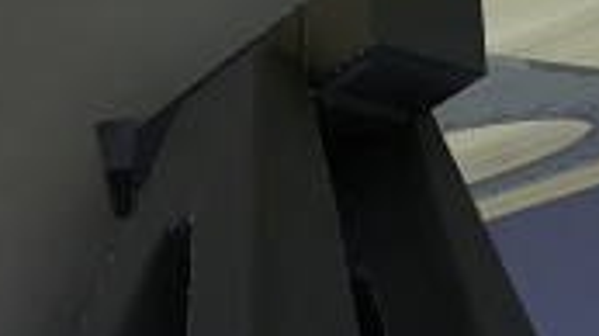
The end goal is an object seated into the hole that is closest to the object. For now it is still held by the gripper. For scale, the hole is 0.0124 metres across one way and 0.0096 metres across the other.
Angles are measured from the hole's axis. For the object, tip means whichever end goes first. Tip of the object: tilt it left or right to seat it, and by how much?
Right by 11°
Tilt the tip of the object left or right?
Right
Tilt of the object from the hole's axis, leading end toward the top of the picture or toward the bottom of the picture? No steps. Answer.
Down
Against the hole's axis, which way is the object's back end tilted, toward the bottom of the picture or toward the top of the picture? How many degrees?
8° up
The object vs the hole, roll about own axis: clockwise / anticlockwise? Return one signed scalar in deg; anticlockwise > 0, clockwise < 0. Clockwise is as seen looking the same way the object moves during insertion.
-17
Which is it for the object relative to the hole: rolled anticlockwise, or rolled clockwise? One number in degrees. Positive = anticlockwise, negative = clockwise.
-17
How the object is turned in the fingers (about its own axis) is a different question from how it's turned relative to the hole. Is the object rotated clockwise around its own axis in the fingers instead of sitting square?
No
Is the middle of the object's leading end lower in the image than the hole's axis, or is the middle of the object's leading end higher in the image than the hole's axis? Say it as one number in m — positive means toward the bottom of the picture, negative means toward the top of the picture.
+0.0030
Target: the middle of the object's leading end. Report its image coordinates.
(183, 182)
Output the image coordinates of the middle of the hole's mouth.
(164, 161)
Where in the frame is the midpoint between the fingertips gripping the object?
(304, 99)
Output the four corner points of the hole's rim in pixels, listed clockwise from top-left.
(93, 122), (213, 106), (234, 200), (114, 219)
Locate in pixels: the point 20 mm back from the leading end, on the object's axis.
(299, 101)
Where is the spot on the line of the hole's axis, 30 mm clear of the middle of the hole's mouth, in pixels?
(278, 68)
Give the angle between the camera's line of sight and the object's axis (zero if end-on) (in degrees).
37
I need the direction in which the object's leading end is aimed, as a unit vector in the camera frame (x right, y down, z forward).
[-0.56, 0.39, 0.73]
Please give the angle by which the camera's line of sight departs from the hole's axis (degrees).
23
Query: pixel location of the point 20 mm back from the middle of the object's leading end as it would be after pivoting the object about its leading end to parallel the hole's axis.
(259, 123)
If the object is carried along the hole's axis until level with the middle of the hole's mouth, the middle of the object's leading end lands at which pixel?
(169, 192)
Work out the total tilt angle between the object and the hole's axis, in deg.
13
